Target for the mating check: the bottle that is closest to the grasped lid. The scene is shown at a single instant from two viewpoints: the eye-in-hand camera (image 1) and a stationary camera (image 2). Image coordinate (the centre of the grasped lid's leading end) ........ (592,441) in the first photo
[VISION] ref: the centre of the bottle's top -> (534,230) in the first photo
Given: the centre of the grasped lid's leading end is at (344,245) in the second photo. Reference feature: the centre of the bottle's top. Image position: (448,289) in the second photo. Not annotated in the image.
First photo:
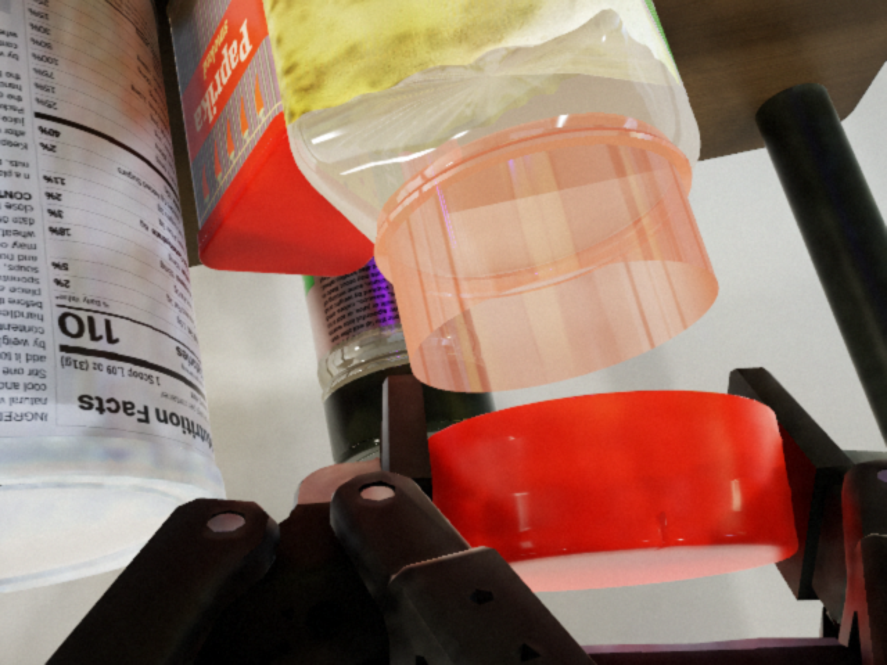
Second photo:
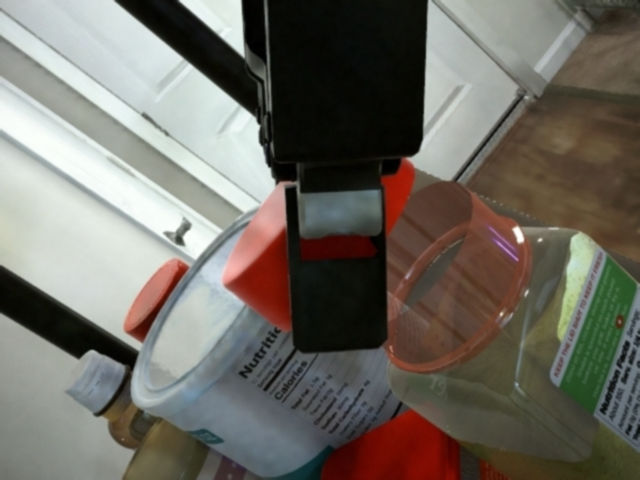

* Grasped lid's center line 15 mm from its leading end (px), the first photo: (604,538)
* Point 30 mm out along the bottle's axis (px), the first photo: (584,405)
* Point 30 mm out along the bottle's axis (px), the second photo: (372,226)
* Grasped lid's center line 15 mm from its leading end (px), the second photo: (299,210)
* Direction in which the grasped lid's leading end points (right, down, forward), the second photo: [0.77, 0.59, 0.22]
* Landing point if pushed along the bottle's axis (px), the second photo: (431,314)
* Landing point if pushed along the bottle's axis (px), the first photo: (538,252)
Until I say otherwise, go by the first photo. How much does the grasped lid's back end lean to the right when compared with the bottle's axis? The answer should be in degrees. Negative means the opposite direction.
-9
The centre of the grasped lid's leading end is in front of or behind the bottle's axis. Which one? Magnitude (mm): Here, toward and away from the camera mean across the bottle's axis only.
8.6 mm behind
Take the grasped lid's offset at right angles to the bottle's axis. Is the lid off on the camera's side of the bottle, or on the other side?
the other side
